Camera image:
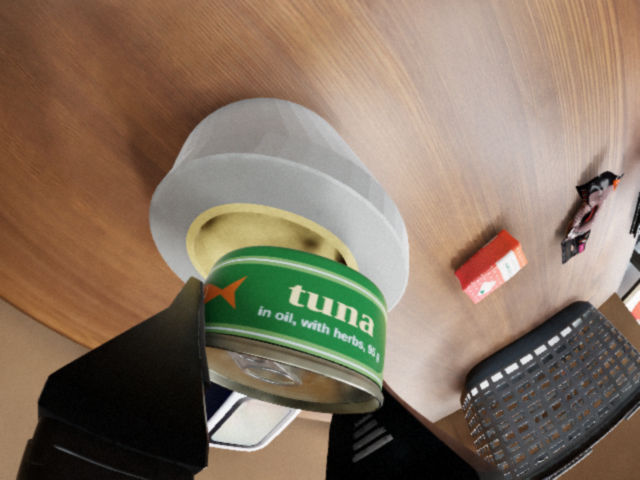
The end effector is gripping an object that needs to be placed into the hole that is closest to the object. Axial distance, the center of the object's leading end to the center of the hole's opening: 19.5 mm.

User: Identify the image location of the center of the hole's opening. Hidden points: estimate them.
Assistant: (268, 272)

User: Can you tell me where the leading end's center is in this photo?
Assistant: (296, 301)

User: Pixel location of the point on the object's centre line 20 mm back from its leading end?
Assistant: (284, 347)

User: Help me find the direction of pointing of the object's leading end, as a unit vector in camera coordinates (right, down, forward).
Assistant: [0.19, -0.74, 0.64]

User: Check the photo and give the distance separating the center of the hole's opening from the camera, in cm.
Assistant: 14.5 cm

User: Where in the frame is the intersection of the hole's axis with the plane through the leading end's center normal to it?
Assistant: (256, 307)

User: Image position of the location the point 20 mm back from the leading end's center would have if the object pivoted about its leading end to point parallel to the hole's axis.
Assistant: (284, 347)

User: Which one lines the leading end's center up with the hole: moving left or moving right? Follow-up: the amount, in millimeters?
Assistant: 15.3 mm left

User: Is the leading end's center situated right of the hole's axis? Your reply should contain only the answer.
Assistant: Yes

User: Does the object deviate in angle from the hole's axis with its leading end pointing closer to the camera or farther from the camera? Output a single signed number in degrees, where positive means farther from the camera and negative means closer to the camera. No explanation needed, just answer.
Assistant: -2

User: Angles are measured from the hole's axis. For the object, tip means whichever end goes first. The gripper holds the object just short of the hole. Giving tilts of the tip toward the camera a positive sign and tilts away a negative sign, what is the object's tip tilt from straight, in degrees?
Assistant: +2°

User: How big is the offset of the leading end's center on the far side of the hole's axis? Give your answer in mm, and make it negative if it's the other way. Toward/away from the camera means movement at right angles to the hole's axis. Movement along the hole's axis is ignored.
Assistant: -15.3

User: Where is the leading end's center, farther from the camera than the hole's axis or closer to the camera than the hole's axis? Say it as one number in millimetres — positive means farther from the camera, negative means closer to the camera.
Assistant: -15.3

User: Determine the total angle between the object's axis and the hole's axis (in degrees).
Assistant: 2
